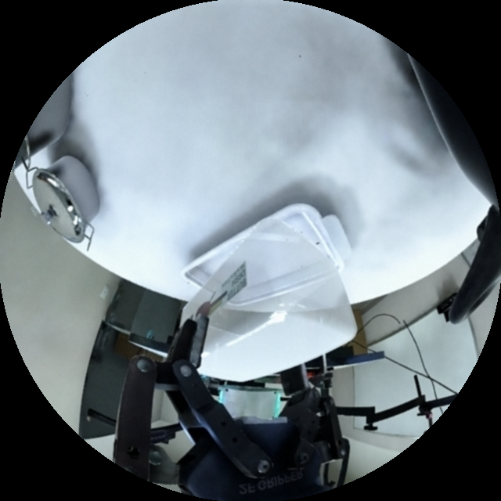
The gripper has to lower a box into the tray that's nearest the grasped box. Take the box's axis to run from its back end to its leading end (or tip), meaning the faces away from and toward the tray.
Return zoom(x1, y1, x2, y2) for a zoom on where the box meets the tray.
zoom(80, 150, 350, 420)
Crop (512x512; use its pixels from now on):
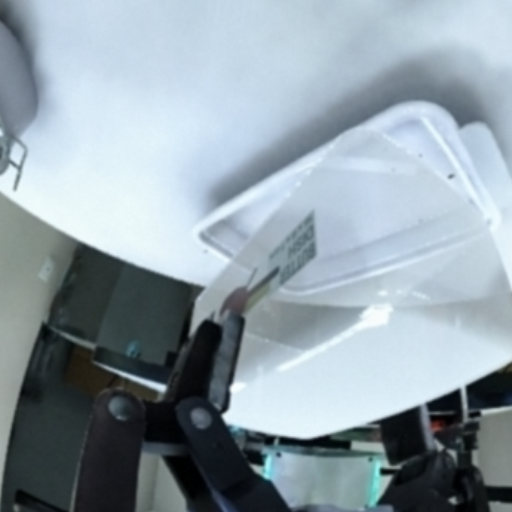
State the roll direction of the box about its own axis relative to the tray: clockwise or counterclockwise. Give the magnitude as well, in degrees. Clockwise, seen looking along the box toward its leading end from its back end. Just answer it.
counterclockwise, 13°
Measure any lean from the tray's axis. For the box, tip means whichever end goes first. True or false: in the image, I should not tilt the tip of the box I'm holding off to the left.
True
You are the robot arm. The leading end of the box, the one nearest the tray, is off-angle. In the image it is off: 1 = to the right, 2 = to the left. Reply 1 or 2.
2
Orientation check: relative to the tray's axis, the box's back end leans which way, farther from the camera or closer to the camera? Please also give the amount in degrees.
closer, 13°
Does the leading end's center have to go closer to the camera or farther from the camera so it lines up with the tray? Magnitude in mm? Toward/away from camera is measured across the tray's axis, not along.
closer, 0.6 mm
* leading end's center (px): (326, 278)
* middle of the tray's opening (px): (337, 236)
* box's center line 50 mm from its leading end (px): (327, 374)
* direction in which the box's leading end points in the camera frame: [-0.01, -0.58, 0.81]
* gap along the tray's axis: 24.8 mm
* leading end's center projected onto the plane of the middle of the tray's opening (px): (329, 236)
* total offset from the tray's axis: 4.4 mm
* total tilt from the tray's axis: 13°
